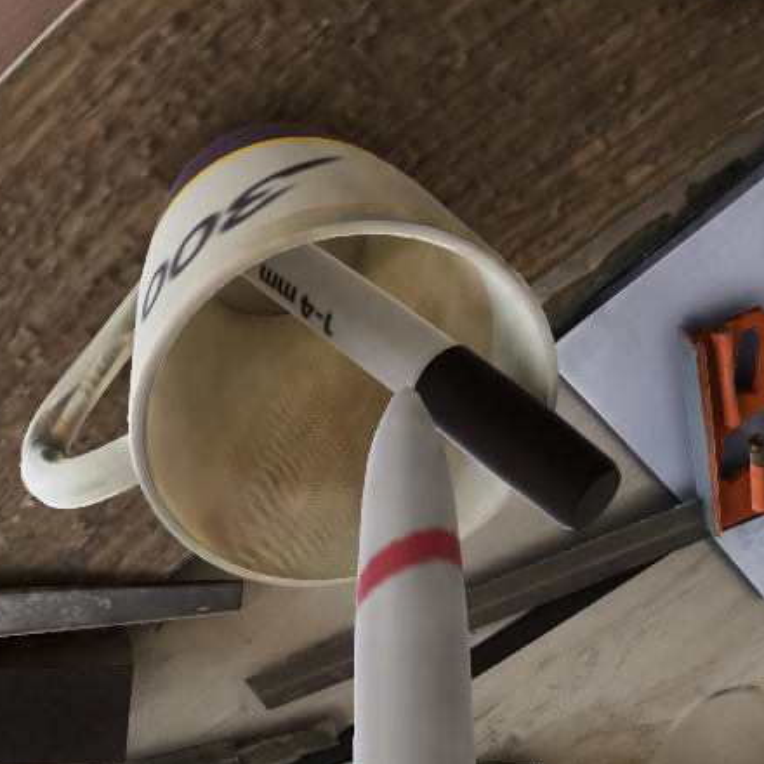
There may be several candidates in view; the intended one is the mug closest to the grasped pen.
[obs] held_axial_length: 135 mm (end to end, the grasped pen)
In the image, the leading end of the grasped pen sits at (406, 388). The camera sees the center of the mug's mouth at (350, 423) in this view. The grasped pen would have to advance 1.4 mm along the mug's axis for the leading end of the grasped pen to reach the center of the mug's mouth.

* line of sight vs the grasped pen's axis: 40 deg
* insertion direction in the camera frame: [-0.29, -0.70, 0.65]
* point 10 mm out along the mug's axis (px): (363, 453)
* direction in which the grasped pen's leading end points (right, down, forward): [-0.02, -0.80, 0.60]
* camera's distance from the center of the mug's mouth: 18.4 cm
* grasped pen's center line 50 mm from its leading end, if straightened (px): (498, 564)
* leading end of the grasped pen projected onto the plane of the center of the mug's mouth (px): (404, 385)
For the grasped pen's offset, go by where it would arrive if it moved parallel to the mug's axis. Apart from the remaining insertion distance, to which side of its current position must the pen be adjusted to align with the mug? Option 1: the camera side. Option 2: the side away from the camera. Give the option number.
2
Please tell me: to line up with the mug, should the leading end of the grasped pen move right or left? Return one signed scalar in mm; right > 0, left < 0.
-12
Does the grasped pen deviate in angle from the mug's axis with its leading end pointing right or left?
right
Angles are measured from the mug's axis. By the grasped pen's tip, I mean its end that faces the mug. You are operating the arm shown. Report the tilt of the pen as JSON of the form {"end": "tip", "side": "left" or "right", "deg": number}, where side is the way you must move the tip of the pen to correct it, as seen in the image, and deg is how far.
{"end": "tip", "side": "left", "deg": 17}
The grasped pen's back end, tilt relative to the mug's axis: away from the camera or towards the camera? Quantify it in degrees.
away, 1 deg
